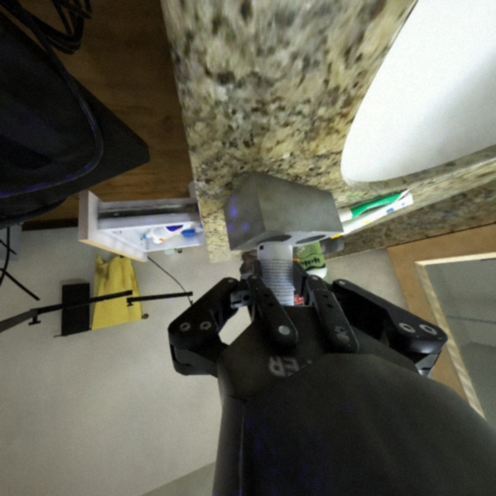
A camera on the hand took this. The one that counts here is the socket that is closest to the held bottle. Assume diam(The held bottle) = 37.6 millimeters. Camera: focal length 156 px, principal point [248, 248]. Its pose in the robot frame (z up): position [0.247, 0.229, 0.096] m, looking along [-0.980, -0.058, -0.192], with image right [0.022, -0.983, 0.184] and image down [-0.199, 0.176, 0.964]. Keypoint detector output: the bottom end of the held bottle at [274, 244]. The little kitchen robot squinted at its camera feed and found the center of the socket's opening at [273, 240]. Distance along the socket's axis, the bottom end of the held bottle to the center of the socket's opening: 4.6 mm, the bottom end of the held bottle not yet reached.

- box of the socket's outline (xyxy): [256, 234, 291, 245]
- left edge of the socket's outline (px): [256, 244]
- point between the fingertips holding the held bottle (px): [274, 267]
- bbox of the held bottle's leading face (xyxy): [258, 240, 291, 247]
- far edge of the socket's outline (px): [274, 244]
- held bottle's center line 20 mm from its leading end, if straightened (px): [278, 261]
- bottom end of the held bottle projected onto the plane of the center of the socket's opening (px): [273, 240]

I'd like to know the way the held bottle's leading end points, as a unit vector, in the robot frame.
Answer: [0.03, -0.20, -0.98]

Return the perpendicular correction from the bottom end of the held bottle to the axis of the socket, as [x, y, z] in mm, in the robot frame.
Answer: [-2.8, -0.5, 0.0]

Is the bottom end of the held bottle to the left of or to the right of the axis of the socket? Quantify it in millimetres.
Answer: 0 mm

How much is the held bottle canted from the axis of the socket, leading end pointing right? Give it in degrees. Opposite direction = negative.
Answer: 12

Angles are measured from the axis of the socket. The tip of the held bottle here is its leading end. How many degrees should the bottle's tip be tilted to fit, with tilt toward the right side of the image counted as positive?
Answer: -12°

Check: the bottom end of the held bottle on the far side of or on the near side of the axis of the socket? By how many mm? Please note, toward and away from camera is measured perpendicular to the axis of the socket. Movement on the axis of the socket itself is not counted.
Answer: Unclear from this view: probably between 17 mm to the near side and 6 mm to the far side. A closer look or another angle would help.

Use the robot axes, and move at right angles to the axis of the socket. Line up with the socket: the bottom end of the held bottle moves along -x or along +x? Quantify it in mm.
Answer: Unclear from this view: probably between 11 mm -x and 5 mm +x. A closer look or another angle would help.

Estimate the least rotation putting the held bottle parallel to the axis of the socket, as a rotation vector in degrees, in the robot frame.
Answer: [12, 2, 0]
